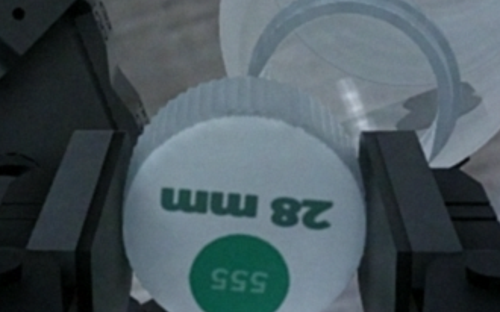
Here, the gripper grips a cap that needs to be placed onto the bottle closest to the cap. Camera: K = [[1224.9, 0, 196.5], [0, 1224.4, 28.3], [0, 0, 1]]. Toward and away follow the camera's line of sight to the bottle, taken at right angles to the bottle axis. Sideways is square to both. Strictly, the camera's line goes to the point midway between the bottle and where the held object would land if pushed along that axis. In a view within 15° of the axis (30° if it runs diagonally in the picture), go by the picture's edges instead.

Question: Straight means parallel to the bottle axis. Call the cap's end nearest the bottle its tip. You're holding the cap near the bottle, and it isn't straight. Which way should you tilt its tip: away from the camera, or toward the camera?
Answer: toward
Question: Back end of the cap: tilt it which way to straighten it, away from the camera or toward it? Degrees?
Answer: Away from the camera, 5°
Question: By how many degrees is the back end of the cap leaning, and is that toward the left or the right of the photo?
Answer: 11°, toward the right.
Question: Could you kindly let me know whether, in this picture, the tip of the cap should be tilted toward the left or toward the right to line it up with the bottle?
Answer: The tip should be tilted toward the right.
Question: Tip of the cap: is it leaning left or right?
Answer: Left.
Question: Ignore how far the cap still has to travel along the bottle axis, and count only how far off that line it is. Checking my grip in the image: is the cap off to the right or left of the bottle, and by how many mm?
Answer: Left, 8 mm
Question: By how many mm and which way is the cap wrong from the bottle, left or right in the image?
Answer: 8 mm left
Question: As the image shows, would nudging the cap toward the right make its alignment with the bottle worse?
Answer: No
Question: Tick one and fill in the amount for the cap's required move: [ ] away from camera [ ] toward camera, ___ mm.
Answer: Toward camera, 9 mm
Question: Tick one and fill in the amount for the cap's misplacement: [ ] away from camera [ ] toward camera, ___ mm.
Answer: Away from camera, 9 mm
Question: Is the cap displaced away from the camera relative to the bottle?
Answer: Yes
